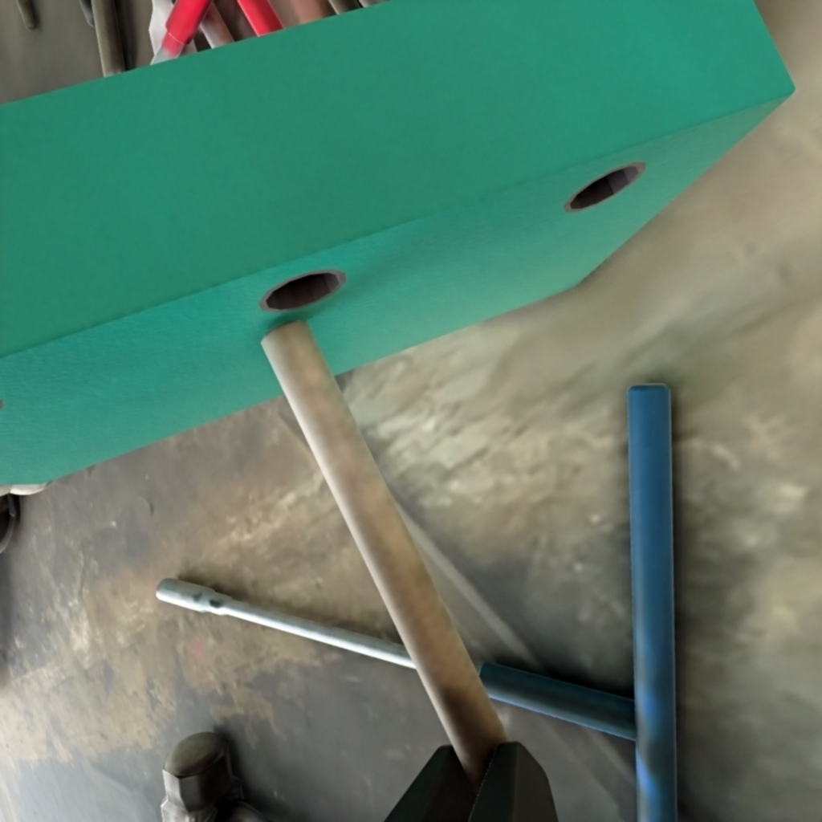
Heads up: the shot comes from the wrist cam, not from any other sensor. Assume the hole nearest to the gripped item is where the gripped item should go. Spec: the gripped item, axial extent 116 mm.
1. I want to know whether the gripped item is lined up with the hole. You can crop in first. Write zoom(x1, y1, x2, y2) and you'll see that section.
zoom(130, 170, 460, 500)
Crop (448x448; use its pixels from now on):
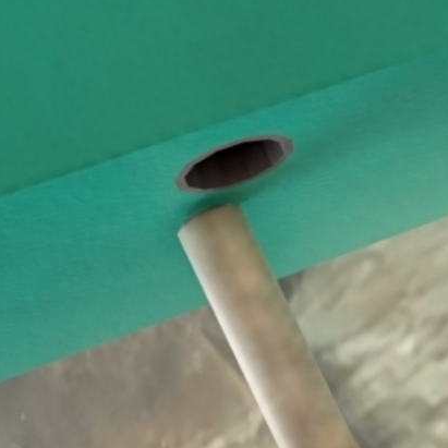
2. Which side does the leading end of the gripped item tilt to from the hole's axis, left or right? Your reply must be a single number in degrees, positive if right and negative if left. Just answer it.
-4
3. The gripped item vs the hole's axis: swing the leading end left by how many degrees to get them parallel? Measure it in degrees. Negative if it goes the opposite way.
-4
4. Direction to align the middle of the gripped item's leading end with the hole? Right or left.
Right
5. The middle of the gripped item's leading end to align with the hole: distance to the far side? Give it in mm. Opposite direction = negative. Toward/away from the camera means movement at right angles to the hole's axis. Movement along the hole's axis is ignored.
-12.8
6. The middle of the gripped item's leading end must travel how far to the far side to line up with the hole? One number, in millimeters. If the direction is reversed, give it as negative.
-12.8
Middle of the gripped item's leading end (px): [206, 215]
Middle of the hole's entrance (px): [235, 165]
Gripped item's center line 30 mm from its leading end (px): [296, 401]
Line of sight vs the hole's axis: 70 degrees
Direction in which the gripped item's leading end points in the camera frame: [-0.44, -0.89, 0.07]
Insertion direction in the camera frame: [-0.37, -0.92, 0.08]
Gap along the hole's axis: 1.0 mm
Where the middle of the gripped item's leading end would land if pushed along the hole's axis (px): [204, 209]
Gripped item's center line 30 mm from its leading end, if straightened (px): [281, 408]
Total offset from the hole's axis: 14.2 mm
